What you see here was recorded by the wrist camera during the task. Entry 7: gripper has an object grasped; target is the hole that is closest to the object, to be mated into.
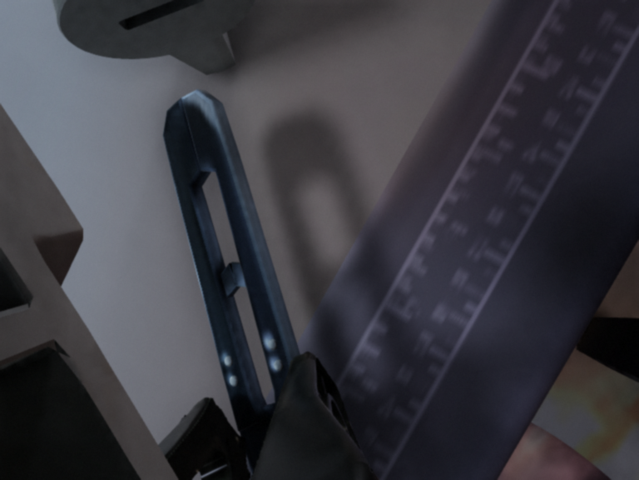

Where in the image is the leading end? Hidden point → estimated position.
[186, 98]

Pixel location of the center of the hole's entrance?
[161, 11]

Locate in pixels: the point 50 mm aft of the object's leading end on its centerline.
[237, 280]

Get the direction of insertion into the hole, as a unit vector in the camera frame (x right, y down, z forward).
[-0.28, -0.95, 0.16]

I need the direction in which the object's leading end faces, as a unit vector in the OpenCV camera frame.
[-0.29, -0.94, 0.19]

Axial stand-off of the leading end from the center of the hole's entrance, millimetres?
17.4 mm

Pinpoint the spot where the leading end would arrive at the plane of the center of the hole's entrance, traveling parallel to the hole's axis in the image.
[169, 37]

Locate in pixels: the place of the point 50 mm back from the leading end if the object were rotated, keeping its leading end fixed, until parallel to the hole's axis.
[235, 281]

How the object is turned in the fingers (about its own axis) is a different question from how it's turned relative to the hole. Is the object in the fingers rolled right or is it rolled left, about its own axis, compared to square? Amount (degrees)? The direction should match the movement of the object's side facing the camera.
Left, 25°

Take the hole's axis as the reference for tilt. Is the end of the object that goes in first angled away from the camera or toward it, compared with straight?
away

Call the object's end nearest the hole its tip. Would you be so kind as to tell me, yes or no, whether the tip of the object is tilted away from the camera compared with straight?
Yes

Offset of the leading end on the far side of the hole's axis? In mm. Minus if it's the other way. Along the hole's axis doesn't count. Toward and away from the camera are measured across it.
+14.6

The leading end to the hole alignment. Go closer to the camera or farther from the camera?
Closer

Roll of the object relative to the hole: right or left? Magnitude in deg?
Left, 27°

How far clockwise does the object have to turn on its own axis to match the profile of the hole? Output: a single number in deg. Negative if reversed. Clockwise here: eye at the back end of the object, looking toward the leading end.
+27

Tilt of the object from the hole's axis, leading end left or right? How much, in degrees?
0°
